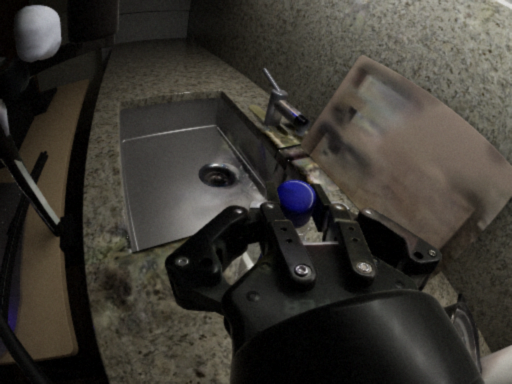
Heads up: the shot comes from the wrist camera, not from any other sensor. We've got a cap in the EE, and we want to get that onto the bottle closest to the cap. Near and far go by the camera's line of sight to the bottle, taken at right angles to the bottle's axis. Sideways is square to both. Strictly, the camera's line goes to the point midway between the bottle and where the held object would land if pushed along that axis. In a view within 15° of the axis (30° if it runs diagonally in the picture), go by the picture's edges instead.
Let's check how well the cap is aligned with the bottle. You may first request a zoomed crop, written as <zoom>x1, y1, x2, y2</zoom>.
<zoom>240, 170, 340, 270</zoom>
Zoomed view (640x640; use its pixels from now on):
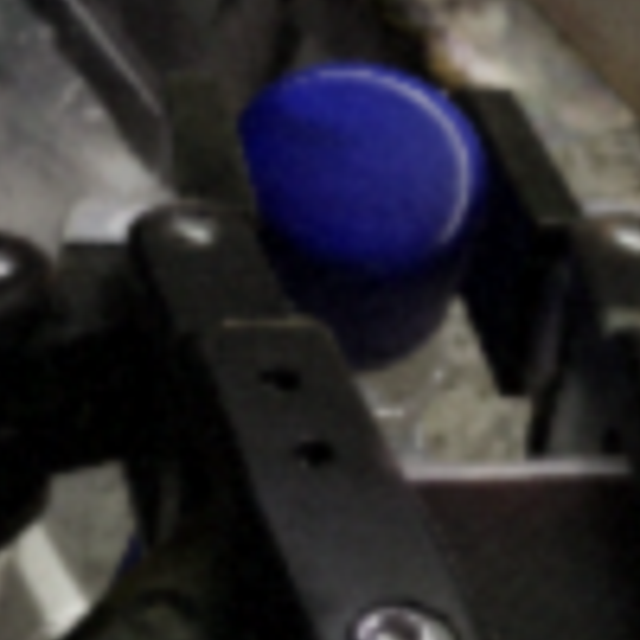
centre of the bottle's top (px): (356, 334)
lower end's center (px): (333, 265)
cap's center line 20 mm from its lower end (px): (357, 172)
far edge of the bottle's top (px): (389, 270)
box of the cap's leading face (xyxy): [209, 163, 455, 377]
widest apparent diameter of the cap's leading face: 249 px
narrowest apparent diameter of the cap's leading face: 210 px
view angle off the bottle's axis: 42°
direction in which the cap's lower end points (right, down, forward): [0.00, 0.59, 0.81]
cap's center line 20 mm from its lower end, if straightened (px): (387, 155)
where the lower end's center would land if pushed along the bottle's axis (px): (313, 306)
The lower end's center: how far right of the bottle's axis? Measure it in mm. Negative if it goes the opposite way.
-6.6
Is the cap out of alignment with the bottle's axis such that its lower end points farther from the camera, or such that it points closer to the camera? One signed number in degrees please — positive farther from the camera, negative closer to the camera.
12
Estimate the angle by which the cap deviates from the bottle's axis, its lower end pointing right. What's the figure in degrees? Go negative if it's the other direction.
6
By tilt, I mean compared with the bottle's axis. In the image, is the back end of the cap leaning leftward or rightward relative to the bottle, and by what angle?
Leftward, 6°
